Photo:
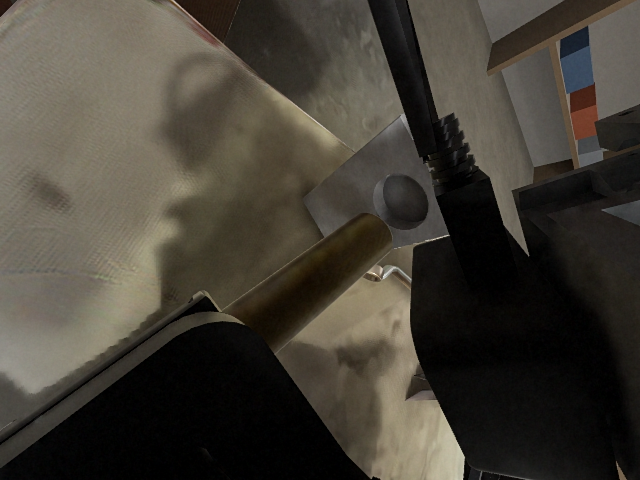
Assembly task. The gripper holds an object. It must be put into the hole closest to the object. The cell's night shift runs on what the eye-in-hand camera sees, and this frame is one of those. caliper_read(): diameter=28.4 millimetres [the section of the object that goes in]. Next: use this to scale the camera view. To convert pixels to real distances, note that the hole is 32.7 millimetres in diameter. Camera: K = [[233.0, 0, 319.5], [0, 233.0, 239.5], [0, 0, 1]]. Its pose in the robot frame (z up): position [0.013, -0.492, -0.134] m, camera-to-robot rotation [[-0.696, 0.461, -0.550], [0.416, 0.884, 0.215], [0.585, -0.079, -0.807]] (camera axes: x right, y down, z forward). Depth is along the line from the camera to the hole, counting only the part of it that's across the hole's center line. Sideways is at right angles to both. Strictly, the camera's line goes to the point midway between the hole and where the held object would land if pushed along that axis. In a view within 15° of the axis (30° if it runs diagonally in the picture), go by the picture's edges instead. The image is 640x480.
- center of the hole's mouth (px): (398, 203)
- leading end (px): (374, 232)
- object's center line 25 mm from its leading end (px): (345, 254)
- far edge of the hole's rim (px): (380, 217)
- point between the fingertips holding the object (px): (137, 421)
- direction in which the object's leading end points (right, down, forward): [0.73, -0.51, 0.46]
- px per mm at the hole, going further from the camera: 1.5
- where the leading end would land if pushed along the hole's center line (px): (384, 224)
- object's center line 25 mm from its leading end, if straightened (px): (347, 253)
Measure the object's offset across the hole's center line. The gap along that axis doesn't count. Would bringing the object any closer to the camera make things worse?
No
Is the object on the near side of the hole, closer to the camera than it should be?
No
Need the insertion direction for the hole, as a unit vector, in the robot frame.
[-1.00, 0.00, 0.00]
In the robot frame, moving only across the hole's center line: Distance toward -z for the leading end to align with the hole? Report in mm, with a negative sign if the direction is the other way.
-14.5
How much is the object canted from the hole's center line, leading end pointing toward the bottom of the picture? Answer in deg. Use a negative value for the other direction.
-1
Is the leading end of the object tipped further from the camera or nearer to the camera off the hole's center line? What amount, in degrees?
6° nearer
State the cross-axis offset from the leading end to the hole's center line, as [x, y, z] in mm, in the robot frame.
[0.0, -11.0, 14.5]
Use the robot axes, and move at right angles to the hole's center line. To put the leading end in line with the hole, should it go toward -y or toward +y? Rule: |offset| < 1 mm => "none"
-y
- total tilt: 6°
